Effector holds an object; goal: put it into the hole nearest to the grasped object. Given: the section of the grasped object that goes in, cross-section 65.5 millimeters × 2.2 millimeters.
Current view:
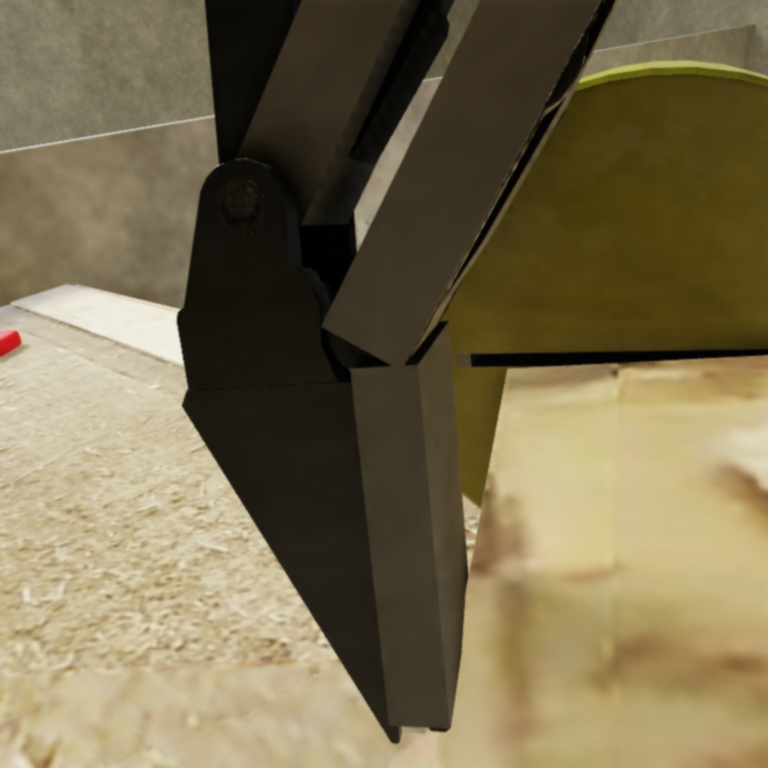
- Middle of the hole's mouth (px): (633, 358)
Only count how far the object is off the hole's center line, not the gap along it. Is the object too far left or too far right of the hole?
right
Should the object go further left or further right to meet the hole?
left
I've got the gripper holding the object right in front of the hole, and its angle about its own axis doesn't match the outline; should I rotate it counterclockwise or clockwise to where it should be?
Rotate it 1.6° counterclockwise.
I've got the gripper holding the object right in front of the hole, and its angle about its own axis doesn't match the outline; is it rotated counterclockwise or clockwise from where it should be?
It's rotated 1.6° clockwise from where it should be.
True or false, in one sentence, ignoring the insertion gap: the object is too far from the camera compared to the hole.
False, it is not too far from the camera.
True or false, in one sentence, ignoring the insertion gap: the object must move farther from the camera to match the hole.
True, it must move farther from the camera.
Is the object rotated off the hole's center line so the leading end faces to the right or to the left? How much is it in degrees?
Left, 9.2 deg
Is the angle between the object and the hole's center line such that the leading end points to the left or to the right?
Left
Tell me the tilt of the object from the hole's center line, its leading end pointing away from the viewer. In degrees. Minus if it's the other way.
-6.7
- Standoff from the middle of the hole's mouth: 7.9 mm
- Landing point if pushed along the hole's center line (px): (674, 347)
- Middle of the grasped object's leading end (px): (675, 364)
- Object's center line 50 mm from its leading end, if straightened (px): (682, 526)
